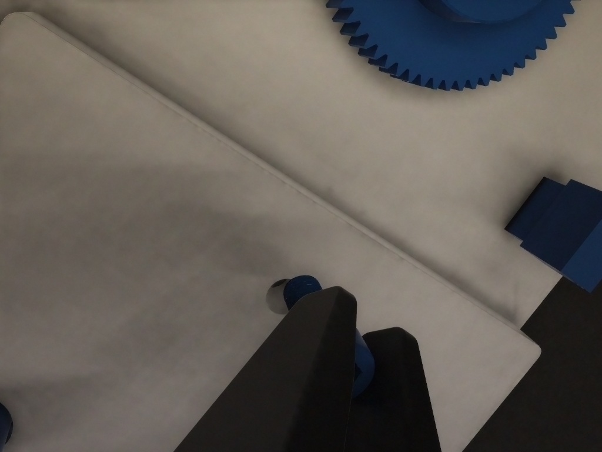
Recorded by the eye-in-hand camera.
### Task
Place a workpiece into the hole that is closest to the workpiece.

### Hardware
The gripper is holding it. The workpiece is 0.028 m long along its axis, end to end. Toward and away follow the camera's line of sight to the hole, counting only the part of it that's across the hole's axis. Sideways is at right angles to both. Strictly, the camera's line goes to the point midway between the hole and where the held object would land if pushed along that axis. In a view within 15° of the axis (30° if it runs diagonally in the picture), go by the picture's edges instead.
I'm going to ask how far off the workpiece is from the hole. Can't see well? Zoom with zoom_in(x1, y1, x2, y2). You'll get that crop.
zoom_in(220, 210, 360, 350)
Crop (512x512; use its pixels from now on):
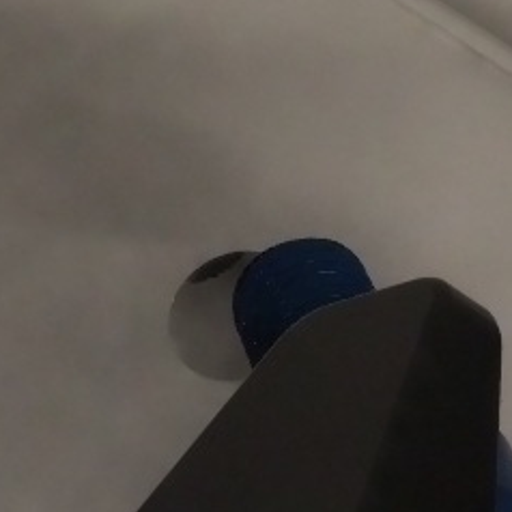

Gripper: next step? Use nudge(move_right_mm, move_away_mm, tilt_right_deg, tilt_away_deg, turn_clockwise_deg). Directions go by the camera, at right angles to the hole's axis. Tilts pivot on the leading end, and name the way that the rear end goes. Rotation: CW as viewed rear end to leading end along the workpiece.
nudge(-3.8, 4.9, 3, -3, 0)
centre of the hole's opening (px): (239, 317)
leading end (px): (298, 293)
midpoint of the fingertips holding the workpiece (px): (485, 376)
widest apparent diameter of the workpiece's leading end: 141 px
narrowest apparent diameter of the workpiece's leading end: 117 px
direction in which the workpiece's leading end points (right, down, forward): [-0.23, -0.41, 0.88]
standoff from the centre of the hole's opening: 9.1 mm
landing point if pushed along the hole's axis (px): (260, 227)
